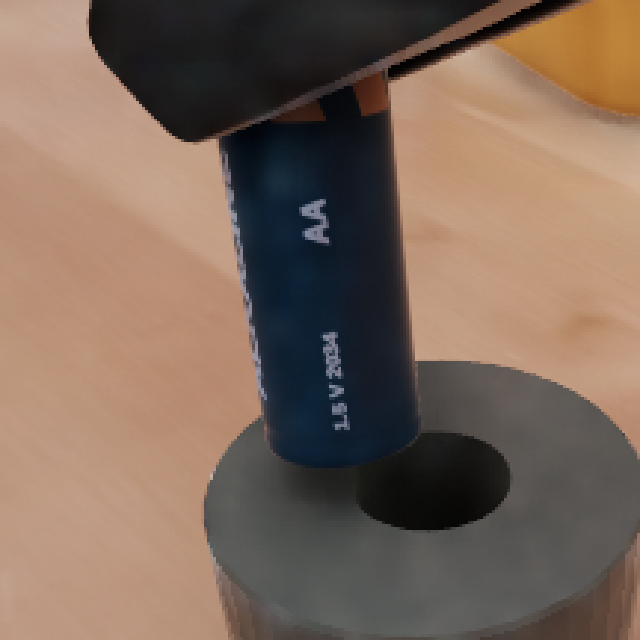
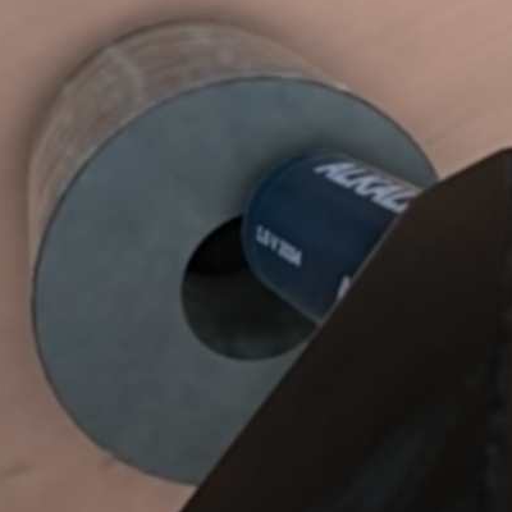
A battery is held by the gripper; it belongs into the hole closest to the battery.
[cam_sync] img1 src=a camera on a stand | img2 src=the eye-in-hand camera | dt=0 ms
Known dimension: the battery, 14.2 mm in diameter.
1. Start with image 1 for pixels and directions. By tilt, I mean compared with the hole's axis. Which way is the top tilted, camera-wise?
Away from the camera.
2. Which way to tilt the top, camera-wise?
Toward the camera.
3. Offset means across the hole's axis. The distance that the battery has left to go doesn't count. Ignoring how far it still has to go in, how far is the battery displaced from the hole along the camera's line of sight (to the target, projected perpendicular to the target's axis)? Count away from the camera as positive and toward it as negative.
+3.0 mm
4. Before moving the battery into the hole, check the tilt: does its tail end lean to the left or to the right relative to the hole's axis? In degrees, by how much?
Left, 1.2 degrees
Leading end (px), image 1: [345, 437]
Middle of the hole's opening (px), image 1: [432, 478]
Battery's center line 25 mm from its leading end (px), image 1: [311, 171]
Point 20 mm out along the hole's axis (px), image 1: [421, 297]
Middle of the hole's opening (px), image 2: [259, 286]
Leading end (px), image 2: [310, 221]
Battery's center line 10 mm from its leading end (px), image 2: [358, 249]
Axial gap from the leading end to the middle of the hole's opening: 3.5 mm
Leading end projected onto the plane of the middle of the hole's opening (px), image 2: [302, 212]
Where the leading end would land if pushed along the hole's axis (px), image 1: [348, 466]
